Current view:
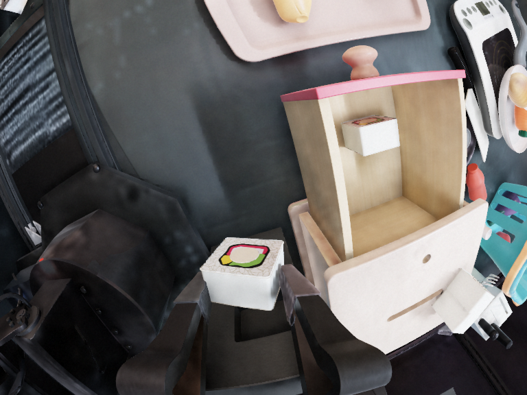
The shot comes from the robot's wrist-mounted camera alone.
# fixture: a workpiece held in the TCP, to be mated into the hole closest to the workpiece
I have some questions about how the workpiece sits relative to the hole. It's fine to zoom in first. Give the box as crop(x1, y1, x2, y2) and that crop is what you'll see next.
crop(200, 250, 330, 380)
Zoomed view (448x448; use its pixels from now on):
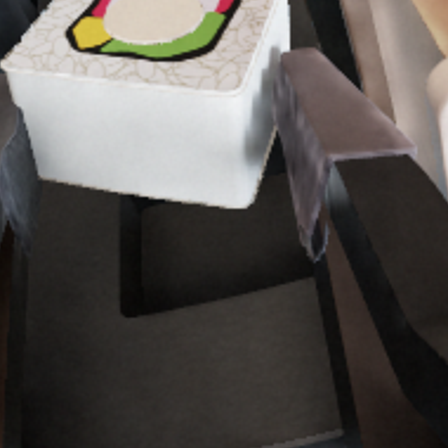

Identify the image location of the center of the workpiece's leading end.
(168, 123)

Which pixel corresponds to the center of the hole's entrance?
(213, 219)

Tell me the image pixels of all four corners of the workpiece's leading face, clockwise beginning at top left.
(106, 53), (296, 69), (252, 213), (23, 177)

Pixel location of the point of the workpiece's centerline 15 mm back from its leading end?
(158, 51)

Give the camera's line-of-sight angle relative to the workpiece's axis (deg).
51.4

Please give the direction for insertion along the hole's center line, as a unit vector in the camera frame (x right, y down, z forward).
[0.28, 0.88, 0.39]

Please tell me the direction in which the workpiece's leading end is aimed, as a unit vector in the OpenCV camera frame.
[0.08, 0.95, 0.30]

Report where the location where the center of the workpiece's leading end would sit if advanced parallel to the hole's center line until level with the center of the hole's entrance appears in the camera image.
(213, 218)

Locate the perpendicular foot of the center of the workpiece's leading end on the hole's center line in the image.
(168, 123)

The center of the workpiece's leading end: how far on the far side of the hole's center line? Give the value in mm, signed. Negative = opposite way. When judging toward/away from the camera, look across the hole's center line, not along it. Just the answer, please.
0.0

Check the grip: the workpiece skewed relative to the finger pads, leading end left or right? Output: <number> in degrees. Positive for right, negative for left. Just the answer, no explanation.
+3.0

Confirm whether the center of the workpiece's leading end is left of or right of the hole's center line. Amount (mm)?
0.1 mm right

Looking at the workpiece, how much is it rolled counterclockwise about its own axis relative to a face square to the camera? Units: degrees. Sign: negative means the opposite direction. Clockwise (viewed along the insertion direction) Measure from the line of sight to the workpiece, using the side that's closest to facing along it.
-22.5

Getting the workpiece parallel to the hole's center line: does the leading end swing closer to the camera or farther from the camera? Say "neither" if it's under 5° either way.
neither

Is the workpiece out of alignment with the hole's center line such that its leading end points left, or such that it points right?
left

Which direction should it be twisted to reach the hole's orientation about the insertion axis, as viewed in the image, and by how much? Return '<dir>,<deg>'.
counterclockwise,18.9
